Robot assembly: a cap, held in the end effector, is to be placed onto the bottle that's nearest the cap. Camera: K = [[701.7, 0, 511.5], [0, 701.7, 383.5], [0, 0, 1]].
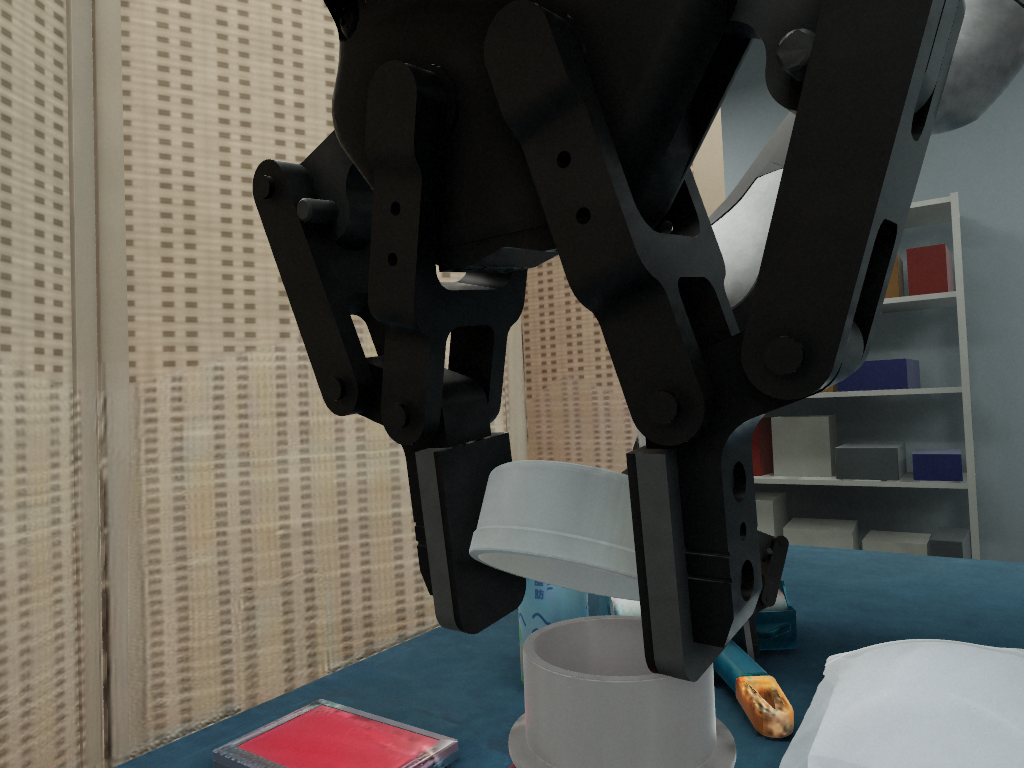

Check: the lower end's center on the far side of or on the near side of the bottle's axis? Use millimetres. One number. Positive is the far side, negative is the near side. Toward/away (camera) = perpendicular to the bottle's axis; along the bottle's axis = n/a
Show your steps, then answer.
Lower end at (572, 578), bottle at (615, 643)
Gap along the axis ≈ 10.9 mm
Pushed straight on, it lands at (574, 636)
Its miss has a component of 7.1 px to the far side
Scale that way ≈ 1.83 px/mm
Offset = 7.1 / 1.83 = 3.9 mm
Final answer: +3.9

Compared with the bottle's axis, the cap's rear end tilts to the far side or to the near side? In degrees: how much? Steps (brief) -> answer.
If it were straight, the cap would be seen about 76° from end-on
It's seen about 97° from end-on
Its rear end leans 97 - 76 = 21° to the far side, so its lower end points to the near side
Final answer: Far side, 21°

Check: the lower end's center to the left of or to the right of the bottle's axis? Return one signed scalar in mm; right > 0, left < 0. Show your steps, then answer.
Lower end at (572, 578), bottle at (615, 643)
Gap along the axis ≈ 10.9 mm
Pushed straight on, it lands at (574, 636)
Its miss has a component of 40.6 px left
Scale that way ≈ 5.44 px/mm
Offset = 40.6 / 5.44 = 7.5 mm
Final answer: -7.5

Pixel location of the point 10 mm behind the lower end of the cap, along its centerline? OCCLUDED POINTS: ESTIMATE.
(581, 526)

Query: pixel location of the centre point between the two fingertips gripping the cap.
(575, 605)
